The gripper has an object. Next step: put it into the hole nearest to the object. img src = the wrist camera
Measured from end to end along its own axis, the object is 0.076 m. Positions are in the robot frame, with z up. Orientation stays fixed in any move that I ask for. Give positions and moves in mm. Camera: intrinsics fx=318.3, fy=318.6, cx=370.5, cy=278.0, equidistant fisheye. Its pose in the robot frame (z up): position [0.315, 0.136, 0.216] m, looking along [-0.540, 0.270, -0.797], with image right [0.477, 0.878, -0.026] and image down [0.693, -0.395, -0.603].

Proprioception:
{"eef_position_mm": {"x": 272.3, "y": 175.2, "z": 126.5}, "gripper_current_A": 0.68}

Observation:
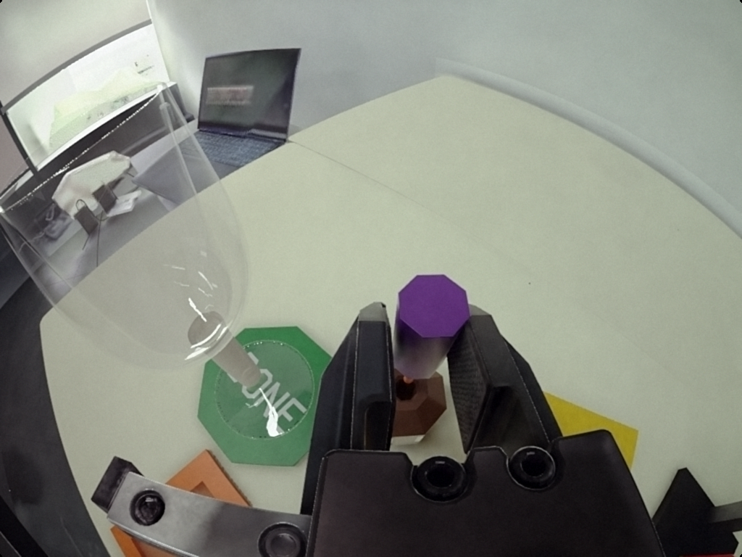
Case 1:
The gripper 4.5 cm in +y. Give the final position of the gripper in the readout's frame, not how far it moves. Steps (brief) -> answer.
Now at {"x": 272.3, "y": 175.2, "z": 126.5}
Move by {"x": 0.0, "y": 45.0, "z": 0.0}
x: 272.3 + 0.0 = 272.3
y: 175.2 + 45.0 = 220.2
z: 126.5 + 0.0 = 126.5
Final answer: {"x": 272.3, "y": 220.2, "z": 126.5}
